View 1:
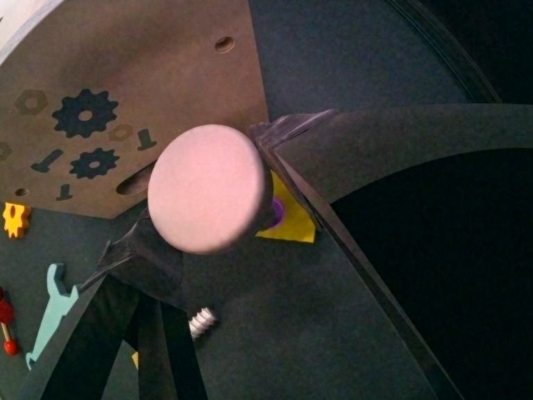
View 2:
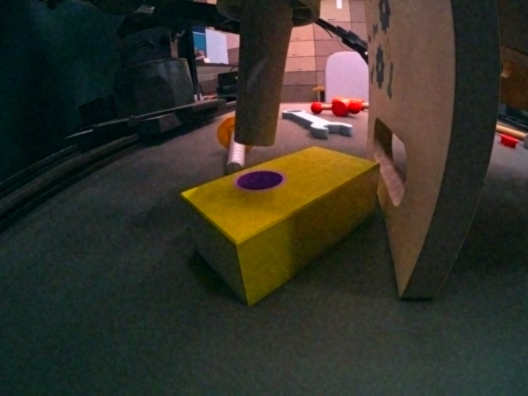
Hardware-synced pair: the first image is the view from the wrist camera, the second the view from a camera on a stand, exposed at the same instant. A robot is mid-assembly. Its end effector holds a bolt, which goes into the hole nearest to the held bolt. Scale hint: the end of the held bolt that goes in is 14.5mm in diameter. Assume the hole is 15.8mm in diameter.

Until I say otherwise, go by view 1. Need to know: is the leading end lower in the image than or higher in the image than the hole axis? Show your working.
Leading end at (260,216), hole at (266,212)
Gap along the axis ≈ 12.3 mm
Pushed straight in, it lands at (263,218)
Its miss has a component of 6.1 px down in the image
Scale that way ≈ 2.01 px/mm
Offset = 6.1 / 2.01 = 3.0 mm
So: Lower

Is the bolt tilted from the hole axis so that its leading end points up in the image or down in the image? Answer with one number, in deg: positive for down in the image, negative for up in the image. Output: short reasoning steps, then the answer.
Leading end at (260,216)
50 mm back along its center line: (207,189)
If it were straight, that would be at (240,200)
The difference has a component of 12.5 px up in the image
At about 3.87 px/mm, that's 12.5 / 3.87 = 3.2 mm
Its upper end leans asin(3.2 / 50) = 4° that way, so its leading end points down in the image
So: 4

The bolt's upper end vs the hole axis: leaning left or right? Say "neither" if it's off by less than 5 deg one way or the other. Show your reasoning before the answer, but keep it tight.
Leading end at (260,216)
50 mm back along its center line: (207,189)
If it were straight, that would be at (240,200)
The difference has a component of 34.8 px left
At about 3.78 px/mm, that's 34.8 / 3.78 = 9.2 mm
Its upper end leans asin(9.2 / 50) = 11° that way, so its leading end points right
So: Left
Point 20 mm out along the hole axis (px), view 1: (263,207)
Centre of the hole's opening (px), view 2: (259,179)
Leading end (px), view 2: (254,142)
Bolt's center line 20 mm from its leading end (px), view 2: (259,83)
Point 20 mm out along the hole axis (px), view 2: (254,121)
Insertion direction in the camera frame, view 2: [0.08, 0.88, 0.47]
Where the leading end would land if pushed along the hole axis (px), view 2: (257,176)
